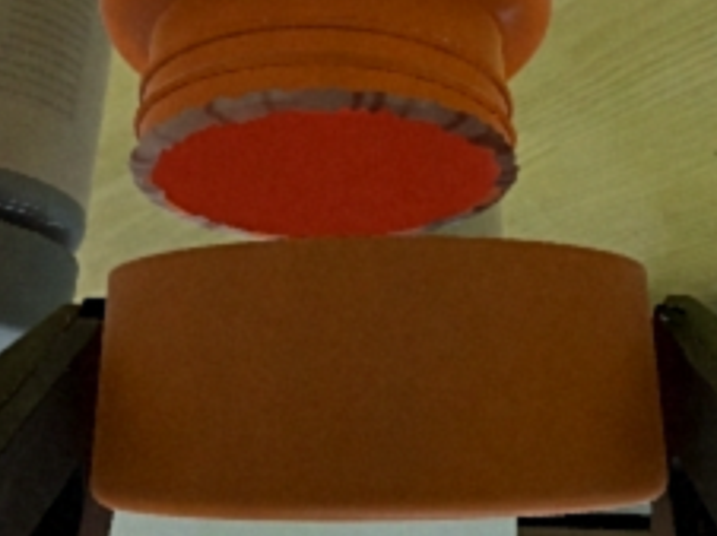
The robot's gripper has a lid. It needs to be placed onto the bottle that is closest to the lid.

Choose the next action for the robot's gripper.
Swing the lid's back end 9.6° toward the viewer, pivoting on its leading end. Shift the lid 5.1 mm to the left and 3.0 mm away from the viewer. Then push it straight on.

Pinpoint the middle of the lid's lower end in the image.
(377, 277)

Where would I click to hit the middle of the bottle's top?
(326, 183)

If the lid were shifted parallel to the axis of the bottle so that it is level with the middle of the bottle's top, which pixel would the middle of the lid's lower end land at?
(376, 172)
